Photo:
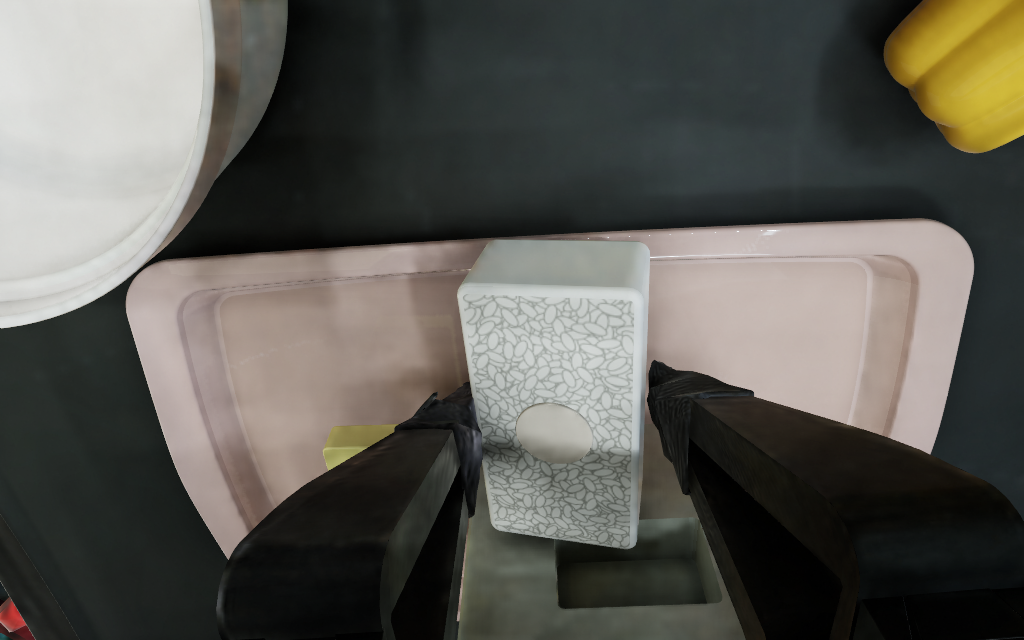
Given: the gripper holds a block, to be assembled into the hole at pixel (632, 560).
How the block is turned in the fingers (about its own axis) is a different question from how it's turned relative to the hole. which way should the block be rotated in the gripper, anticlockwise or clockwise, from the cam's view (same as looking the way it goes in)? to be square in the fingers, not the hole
anticlockwise

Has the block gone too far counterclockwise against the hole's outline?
No

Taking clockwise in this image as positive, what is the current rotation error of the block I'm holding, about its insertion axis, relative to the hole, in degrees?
+13°

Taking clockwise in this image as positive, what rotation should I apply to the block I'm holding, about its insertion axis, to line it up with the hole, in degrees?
-13°

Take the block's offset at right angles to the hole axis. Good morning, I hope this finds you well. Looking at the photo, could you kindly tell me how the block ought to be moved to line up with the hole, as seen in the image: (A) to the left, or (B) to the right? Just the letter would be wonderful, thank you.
B

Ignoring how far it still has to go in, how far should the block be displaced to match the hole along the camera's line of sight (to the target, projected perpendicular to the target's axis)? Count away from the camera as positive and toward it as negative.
-14 mm

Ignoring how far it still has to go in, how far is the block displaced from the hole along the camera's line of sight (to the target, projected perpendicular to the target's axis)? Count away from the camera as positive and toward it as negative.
+14 mm
